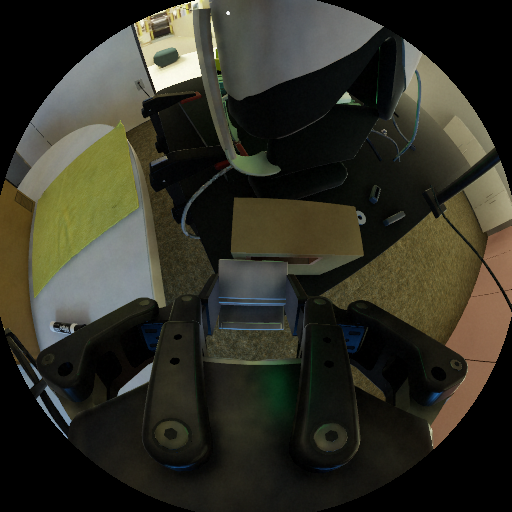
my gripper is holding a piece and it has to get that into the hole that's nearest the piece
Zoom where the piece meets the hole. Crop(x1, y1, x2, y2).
crop(150, 170, 360, 380)
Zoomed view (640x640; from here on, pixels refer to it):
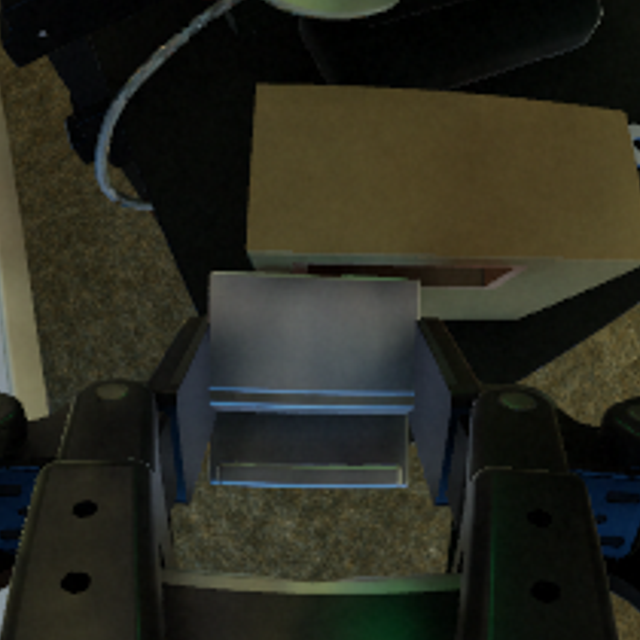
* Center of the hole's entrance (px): [405, 277]
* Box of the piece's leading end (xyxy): [209, 268, 421, 304]
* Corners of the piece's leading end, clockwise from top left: [209, 268], [421, 275], [402, 304], [220, 299]
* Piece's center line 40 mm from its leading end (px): [310, 476]
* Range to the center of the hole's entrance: 12.2 cm
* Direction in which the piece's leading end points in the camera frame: [0.01, -0.93, 0.38]
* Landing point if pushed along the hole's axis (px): [314, 275]
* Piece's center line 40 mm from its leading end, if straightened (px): [311, 474]
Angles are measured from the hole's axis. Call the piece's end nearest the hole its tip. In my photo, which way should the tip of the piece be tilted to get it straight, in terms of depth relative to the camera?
Toward the camera
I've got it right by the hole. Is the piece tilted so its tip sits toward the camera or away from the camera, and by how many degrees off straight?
Tip away from the camera, 8°
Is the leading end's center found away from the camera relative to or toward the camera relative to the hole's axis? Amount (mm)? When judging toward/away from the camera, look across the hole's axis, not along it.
Hard to tell from this view: somewhere between 4 mm toward and 8 mm away. I'd look again from closer, or from another side.
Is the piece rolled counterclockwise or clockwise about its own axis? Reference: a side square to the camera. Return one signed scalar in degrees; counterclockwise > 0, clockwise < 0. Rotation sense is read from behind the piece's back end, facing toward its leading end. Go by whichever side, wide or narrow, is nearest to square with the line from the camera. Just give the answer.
-2
